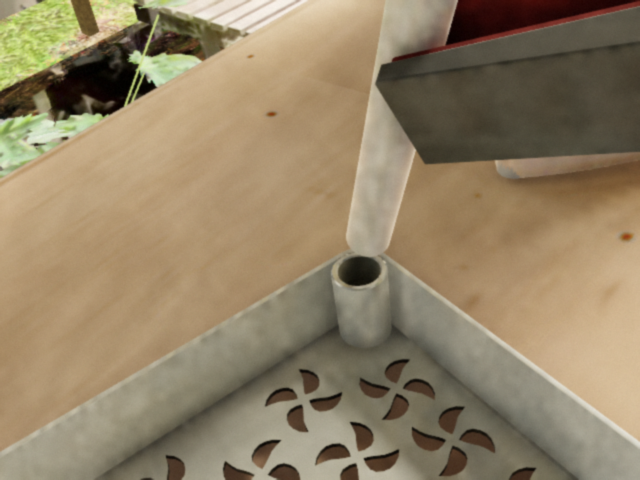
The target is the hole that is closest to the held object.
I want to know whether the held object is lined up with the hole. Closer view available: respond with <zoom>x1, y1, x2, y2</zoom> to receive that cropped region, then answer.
<zoom>240, 150, 440, 350</zoom>
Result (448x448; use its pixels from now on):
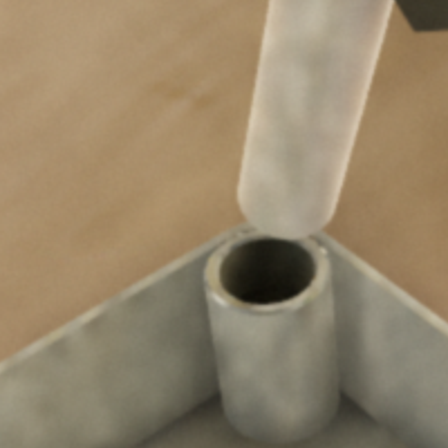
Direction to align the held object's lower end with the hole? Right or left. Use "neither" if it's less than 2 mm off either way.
left
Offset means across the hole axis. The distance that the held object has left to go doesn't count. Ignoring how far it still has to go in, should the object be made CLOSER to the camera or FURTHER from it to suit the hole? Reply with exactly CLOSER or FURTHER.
CLOSER
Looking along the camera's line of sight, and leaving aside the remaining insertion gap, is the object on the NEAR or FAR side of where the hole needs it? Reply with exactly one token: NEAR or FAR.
FAR
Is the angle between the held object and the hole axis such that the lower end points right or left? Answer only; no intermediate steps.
left
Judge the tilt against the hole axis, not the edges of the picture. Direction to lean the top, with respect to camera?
Away from the camera.
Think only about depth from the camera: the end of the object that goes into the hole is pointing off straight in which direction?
Away from the camera
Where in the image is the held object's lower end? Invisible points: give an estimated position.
[286, 197]
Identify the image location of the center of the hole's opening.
[266, 268]
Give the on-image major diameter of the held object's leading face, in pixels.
98 px
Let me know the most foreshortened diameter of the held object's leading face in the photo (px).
84 px
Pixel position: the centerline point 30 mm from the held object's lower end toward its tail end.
[317, 58]
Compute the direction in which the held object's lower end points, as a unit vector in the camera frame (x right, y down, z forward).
[-0.05, 0.49, 0.87]
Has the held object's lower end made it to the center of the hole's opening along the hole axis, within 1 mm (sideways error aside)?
no
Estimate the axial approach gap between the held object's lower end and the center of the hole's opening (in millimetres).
10.4 mm
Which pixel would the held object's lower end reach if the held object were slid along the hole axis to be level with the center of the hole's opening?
[292, 259]
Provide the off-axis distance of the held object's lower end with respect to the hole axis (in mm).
3.6 mm
